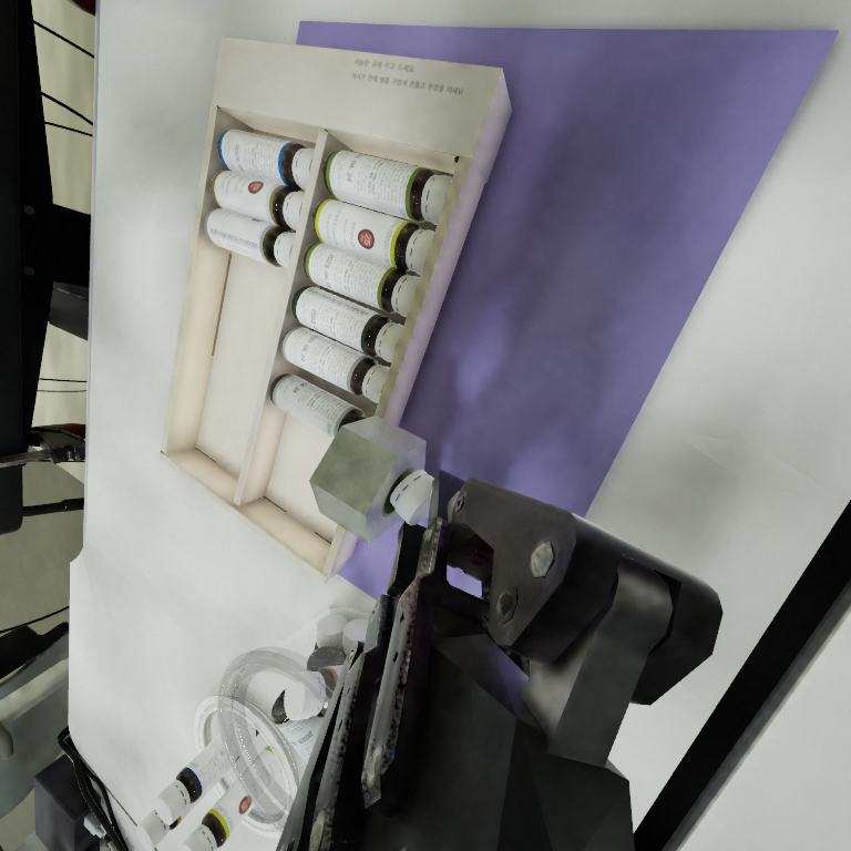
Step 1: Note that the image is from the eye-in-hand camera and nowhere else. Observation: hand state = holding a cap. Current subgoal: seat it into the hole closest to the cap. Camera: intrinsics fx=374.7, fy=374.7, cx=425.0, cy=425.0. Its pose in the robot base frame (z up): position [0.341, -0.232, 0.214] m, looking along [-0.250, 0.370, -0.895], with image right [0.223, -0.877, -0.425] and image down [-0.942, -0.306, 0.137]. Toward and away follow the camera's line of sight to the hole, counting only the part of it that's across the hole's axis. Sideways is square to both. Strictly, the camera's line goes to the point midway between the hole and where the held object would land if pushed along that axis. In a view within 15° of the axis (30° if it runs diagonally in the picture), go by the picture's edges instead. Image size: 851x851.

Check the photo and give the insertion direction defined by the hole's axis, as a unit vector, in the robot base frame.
[0.12, 0.99, 0.00]
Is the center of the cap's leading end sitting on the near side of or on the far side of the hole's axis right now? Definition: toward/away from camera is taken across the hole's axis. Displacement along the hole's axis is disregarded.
near side
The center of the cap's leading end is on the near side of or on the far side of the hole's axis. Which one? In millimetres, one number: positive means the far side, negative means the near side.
-3.8
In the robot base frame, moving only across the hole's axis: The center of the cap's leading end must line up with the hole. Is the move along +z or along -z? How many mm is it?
1.4 mm -z
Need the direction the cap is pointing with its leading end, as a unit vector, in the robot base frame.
[0.32, 0.93, -0.19]
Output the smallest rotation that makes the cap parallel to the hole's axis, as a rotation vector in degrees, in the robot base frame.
[11, -1, 12]
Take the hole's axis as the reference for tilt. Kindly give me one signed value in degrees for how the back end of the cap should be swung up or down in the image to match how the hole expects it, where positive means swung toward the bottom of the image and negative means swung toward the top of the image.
-16°
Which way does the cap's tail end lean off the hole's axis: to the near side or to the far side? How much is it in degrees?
4° to the near side
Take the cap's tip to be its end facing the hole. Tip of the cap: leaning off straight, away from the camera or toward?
Away
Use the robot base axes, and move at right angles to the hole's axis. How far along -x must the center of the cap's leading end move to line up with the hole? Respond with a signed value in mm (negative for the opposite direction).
5.3
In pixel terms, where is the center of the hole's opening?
(398, 492)
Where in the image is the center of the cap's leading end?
(407, 486)
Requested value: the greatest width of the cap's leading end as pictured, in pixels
46
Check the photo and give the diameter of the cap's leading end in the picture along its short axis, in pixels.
16
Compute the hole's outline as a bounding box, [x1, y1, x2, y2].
[384, 470, 412, 514]
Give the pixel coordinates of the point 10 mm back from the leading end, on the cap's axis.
(422, 502)
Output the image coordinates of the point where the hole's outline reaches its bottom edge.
(386, 514)
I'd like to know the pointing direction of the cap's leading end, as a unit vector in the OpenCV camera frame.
[-0.66, -0.61, 0.43]
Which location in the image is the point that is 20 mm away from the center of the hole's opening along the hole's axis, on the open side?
(435, 513)
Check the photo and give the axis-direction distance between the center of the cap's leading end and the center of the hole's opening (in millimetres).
3.8
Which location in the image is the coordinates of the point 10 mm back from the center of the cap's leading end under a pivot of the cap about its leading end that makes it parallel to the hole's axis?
(426, 497)
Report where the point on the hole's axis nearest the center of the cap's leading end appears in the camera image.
(405, 496)
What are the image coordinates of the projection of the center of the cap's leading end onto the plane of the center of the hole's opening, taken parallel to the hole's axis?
(400, 482)
